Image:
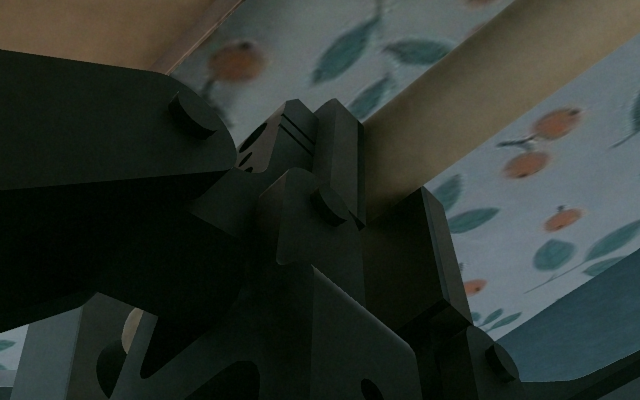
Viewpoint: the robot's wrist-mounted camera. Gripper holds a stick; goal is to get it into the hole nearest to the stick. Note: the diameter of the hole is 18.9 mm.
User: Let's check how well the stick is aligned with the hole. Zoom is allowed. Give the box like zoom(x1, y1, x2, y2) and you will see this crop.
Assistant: zoom(20, 210, 210, 400)
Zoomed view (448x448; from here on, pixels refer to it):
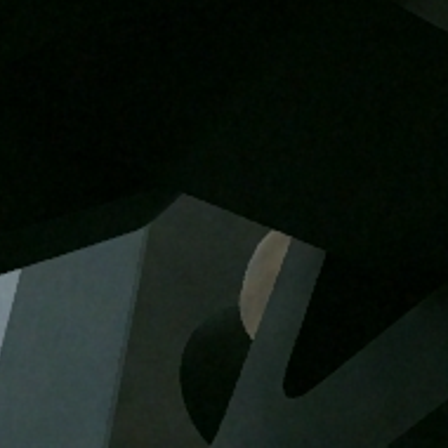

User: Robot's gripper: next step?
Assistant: Shift the stick 4.6 mm down in the image and 3.3 mm away from the camera. Then push it straight in.
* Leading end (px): (284, 314)
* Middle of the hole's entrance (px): (262, 388)
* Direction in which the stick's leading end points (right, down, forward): [-0.70, 0.54, 0.47]
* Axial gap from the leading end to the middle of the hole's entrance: 12.8 mm
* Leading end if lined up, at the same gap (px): (332, 334)
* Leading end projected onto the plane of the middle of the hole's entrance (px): (215, 369)
